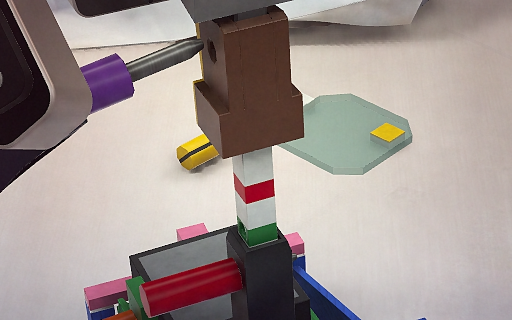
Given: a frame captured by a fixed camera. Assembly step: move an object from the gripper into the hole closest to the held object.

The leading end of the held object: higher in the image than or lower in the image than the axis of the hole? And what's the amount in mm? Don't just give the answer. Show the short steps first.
Leading end at [202, 43], hole at [212, 50]
Gap along the axis ≈ 2.6 mm
Pushed straight in, it lands at [209, 41]
Its miss has a component of 9.4 px toward the top of the picture
Scale that way ≈ 2.86 px/mm
Offset = 9.4 / 2.86 = 3.3 mm
Answer: higher, 3.3 mm
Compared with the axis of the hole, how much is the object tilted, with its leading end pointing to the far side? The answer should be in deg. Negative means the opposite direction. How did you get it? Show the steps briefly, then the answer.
If it were straight, the object would be seen about 74° from end-on
It's seen about 73° from end-on
Its rear end leans 74 - 73 = 1° to the near side, so its leading end points to the far side
Answer: 1
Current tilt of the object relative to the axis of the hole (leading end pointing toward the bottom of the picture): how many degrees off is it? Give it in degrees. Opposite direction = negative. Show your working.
Leading end at [202, 43]
30 mm back along its center line: [124, 74]
If it were straight, that would be at [120, 63]
The difference has a component of 12.5 px toward the bottom of the picture
At about 2.92 px/mm, that's 12.5 / 2.92 = 4.3 mm
Its rear end leans asin(4.3 / 30) = 8° that way, so its leading end points toward the top of the picture
Answer: -8
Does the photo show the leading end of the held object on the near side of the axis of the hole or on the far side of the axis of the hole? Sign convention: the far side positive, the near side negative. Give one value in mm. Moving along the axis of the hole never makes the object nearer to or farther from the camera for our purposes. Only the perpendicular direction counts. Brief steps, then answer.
Leading end at [202, 43], hole at [212, 50]
Gap along the axis ≈ 2.6 mm
Pushed straight in, it lands at [209, 41]
Its miss has a component of 0.6 px to the far side
Scale that way ≈ 0.79 px/mm
Offset = 0.6 / 0.79 = 0.8 mm
Answer: 0.8
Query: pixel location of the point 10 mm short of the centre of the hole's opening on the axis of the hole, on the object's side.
[185, 57]
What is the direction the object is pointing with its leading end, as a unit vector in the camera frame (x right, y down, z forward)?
[0.87, -0.39, 0.29]
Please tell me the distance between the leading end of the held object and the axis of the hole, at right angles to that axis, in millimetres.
3.4 mm
